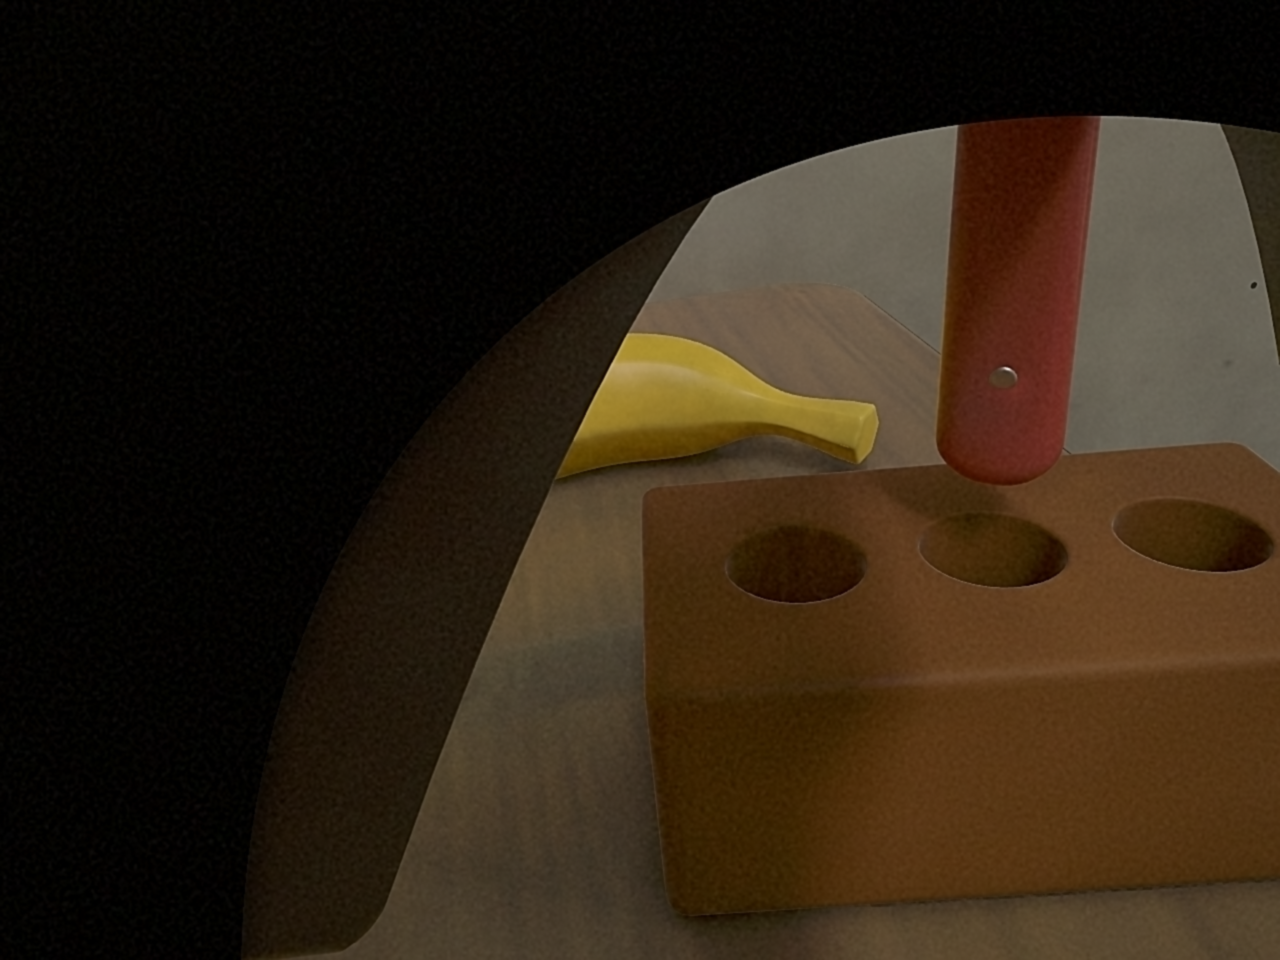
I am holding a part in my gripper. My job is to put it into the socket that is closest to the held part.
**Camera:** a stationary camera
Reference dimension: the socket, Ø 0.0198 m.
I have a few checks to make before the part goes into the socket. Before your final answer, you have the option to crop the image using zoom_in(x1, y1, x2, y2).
zoom_in(570, 0, 1280, 710)
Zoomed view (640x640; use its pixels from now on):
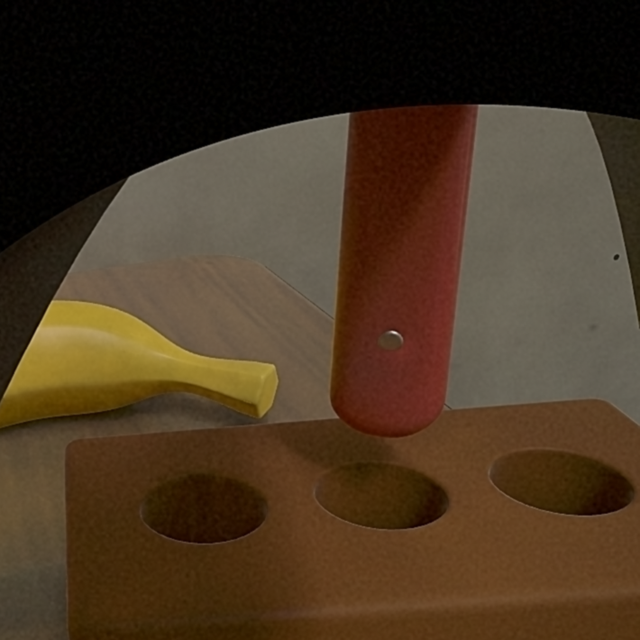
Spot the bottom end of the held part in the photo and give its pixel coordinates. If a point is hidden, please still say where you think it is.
(383, 425)
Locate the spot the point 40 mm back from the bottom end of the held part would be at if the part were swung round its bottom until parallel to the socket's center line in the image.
(405, 164)
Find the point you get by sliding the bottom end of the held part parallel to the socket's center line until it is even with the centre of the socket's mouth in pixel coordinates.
(379, 477)
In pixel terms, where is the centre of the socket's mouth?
(379, 493)
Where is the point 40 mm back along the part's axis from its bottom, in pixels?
(406, 173)
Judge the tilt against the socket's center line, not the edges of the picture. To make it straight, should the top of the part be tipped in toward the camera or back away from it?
It should be tipped 6 degrees back away from the camera.
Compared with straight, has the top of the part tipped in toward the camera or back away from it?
It has tipped 6 degrees in toward the camera.
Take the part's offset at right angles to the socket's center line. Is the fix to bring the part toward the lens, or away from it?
Toward the lens, 4.7 mm.
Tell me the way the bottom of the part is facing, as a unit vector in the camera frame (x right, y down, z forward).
[0.12, 0.83, 0.55]
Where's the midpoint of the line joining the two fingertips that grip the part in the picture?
(428, 26)
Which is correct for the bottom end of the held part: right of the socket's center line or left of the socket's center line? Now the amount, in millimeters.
Left, 0.3 mm
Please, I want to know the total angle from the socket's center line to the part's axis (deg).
6°
